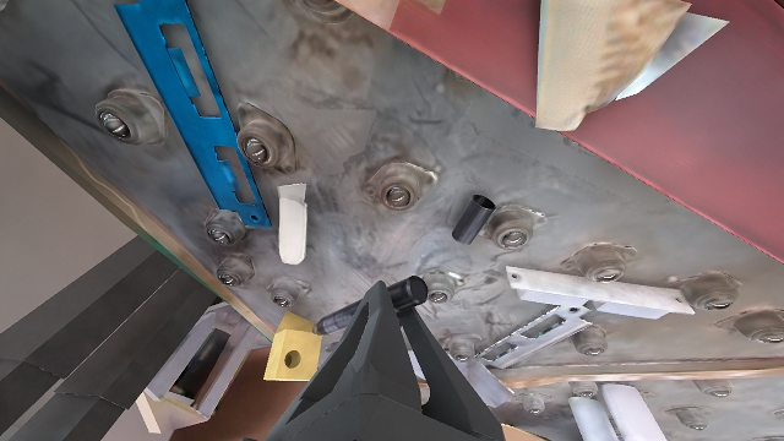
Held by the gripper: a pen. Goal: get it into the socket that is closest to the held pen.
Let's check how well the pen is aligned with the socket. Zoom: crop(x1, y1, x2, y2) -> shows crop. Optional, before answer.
crop(230, 270, 360, 400)
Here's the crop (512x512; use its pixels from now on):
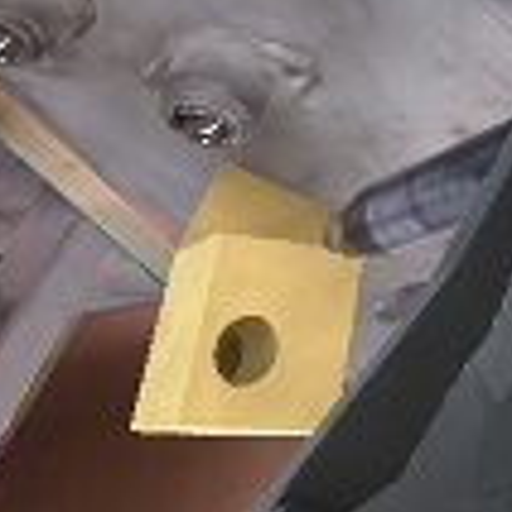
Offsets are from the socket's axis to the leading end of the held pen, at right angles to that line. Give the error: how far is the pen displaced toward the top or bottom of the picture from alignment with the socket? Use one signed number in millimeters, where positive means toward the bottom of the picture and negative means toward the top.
-16.3 mm
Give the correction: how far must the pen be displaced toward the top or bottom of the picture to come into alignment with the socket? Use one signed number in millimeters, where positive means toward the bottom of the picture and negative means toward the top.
+16.3 mm
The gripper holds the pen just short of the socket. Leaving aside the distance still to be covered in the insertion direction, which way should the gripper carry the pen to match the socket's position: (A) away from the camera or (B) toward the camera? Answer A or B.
B
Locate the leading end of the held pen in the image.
(326, 242)
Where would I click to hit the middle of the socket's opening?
(246, 350)
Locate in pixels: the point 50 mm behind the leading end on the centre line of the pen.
(426, 202)
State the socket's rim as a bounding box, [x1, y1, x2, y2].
[214, 315, 278, 385]
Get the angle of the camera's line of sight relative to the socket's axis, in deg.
18°
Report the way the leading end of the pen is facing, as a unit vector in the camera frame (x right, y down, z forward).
[-0.58, 0.45, 0.68]
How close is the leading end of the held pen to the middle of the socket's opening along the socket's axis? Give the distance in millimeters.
Can't tell exactly at this size: probably 0 to 27 mm. A closer look would help.
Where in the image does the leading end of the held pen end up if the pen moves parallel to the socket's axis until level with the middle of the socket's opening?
(300, 252)
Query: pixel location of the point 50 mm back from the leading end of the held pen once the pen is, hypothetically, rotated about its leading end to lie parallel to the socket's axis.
(428, 202)
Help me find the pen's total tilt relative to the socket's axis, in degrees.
0°
